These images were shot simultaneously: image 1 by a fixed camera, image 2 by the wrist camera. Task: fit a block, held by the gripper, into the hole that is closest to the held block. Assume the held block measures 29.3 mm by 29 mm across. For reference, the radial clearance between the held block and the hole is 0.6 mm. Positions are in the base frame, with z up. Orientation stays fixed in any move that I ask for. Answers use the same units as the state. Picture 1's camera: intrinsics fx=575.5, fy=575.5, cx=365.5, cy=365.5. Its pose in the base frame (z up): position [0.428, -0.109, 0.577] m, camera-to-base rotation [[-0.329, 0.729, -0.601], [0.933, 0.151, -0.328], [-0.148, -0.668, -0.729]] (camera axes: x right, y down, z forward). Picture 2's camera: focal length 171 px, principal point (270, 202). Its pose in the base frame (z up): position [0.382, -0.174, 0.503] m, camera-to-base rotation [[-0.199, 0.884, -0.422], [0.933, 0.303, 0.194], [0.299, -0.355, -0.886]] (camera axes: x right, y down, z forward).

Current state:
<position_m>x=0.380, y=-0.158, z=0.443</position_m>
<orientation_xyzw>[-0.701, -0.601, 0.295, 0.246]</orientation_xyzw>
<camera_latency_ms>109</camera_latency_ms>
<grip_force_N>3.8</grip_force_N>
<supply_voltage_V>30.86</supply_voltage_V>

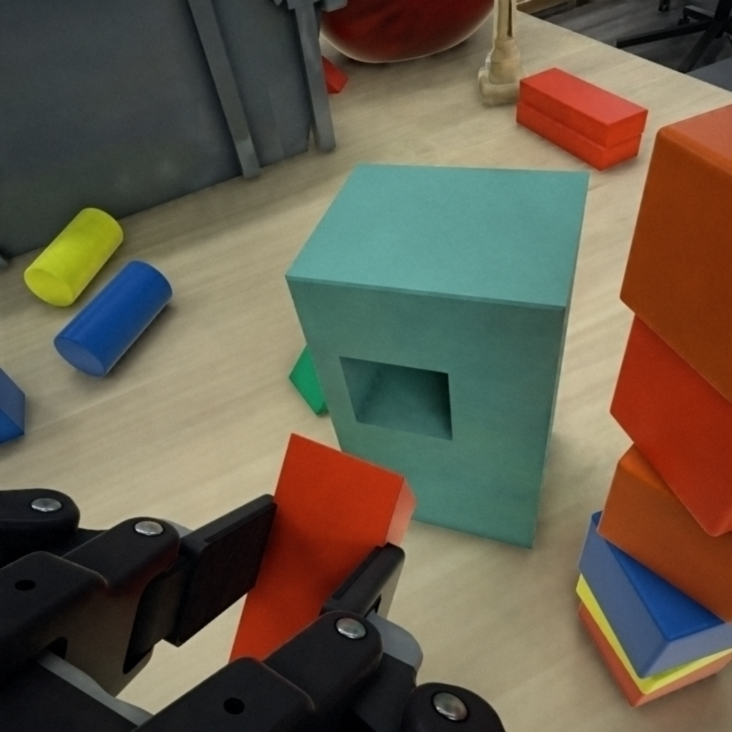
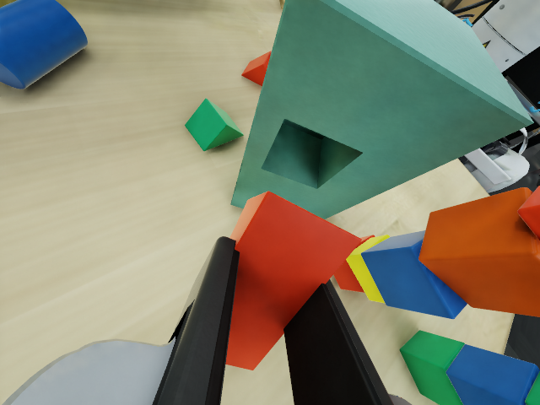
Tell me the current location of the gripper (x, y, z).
x=0.380, y=-0.158, z=0.443
